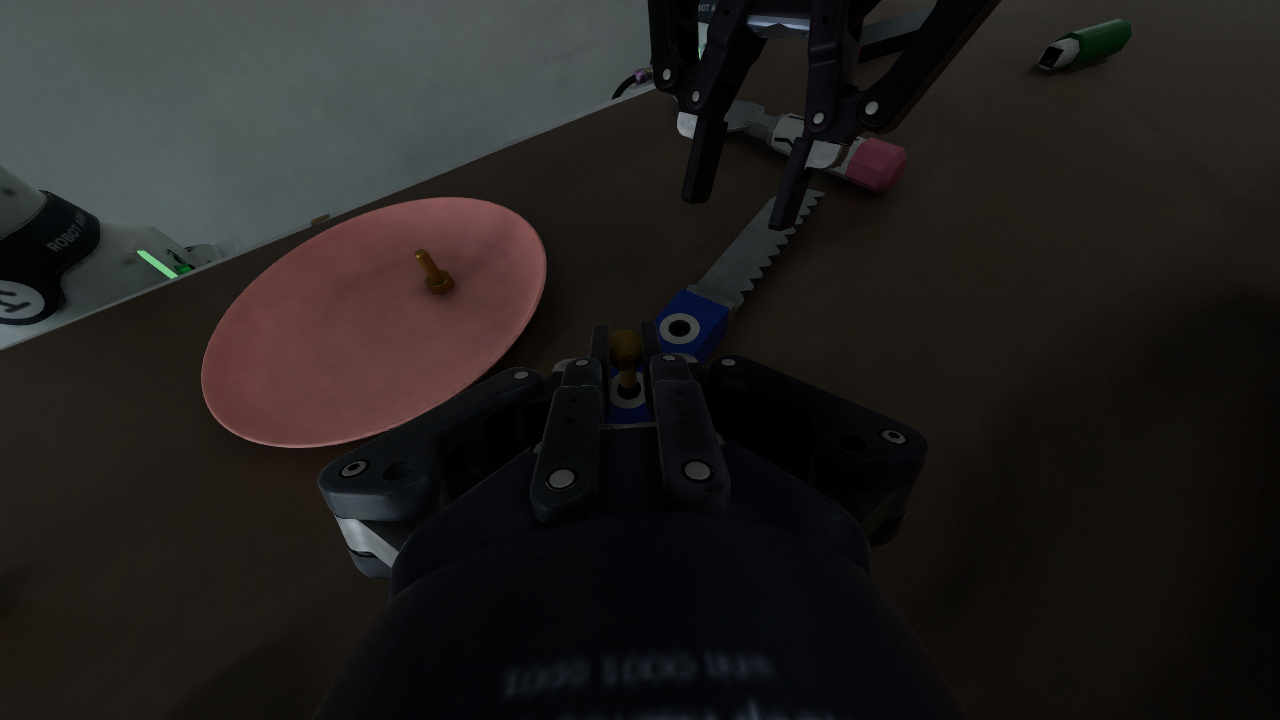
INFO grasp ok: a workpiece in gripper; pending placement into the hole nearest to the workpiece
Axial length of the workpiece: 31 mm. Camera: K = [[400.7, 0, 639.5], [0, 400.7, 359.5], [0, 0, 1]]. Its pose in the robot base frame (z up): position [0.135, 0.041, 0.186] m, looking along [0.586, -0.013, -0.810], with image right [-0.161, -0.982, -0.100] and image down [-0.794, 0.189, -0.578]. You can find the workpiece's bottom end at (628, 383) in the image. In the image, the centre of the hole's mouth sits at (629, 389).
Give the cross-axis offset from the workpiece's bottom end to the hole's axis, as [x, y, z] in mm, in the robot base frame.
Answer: [-1.8, 0.3, 0.0]
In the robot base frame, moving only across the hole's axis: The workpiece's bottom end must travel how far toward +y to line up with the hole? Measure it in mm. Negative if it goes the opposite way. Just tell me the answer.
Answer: 0.3
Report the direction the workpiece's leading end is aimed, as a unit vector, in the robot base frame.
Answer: [-0.01, 0.08, -1.00]
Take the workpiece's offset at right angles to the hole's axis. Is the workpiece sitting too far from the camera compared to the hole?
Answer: Yes
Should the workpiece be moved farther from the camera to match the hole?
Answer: No
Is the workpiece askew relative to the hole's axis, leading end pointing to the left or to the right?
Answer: left
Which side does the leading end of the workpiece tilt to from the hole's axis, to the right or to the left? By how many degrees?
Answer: 5° left
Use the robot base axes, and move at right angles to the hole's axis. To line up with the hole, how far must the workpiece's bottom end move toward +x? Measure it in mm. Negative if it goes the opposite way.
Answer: -1.8
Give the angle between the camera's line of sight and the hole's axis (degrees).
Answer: 32
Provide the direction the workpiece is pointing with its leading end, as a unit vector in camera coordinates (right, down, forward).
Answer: [0.02, 0.60, 0.80]
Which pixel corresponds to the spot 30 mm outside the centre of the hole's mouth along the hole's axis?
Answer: (620, 351)
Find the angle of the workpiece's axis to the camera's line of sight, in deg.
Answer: 34
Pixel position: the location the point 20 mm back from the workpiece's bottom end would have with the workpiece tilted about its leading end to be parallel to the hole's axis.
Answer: (623, 359)
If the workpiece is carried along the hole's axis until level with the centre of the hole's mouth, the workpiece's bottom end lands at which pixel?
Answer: (629, 385)
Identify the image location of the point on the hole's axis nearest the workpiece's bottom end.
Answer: (628, 386)
